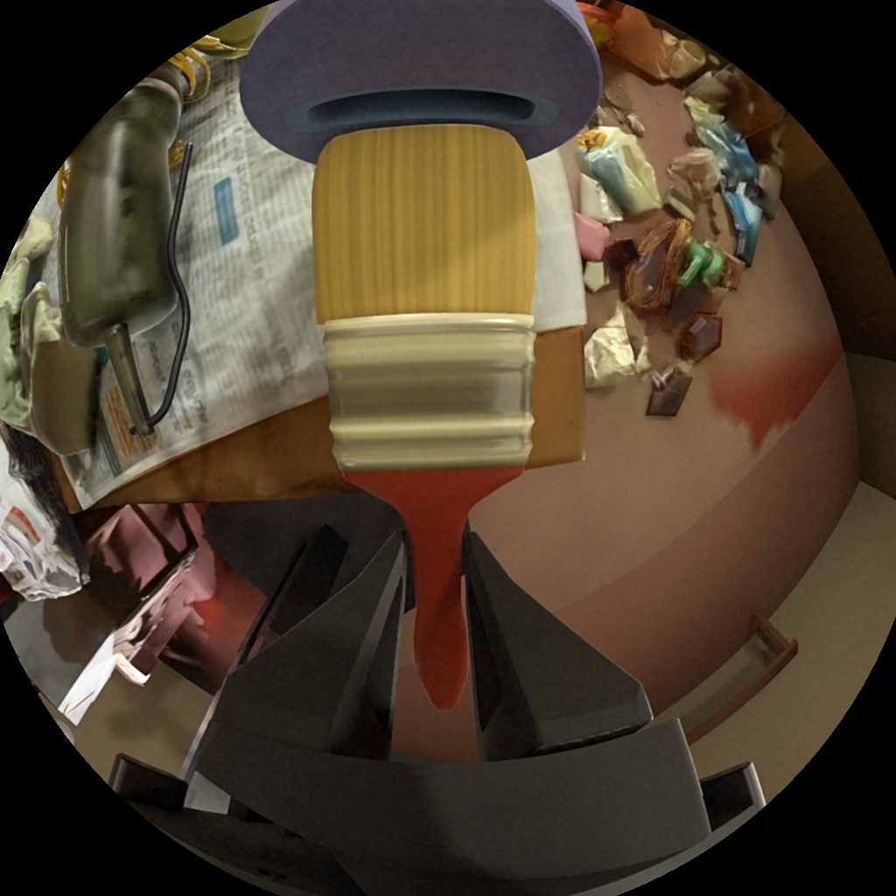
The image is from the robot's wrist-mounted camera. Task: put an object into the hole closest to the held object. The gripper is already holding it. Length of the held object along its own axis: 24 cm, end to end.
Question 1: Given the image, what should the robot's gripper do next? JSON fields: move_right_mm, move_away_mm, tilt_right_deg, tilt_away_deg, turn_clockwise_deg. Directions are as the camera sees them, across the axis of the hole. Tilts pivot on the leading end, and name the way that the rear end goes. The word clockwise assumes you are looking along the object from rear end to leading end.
{"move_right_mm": -0.3, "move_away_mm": -8.9, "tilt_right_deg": 0, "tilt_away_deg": -1, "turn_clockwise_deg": 0}
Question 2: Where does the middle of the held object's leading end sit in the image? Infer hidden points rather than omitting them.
(420, 126)
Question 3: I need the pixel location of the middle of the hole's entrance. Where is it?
(420, 104)
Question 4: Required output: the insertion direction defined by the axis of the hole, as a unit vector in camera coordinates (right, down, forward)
[-0.01, -0.95, -0.30]
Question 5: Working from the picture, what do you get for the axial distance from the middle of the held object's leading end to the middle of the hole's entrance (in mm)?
1.5 mm
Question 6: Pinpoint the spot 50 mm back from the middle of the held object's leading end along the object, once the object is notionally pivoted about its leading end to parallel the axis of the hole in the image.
(420, 278)
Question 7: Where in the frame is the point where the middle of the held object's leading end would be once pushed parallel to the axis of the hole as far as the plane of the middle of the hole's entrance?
(420, 122)
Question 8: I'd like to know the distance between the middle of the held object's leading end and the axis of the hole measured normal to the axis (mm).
8.9 mm
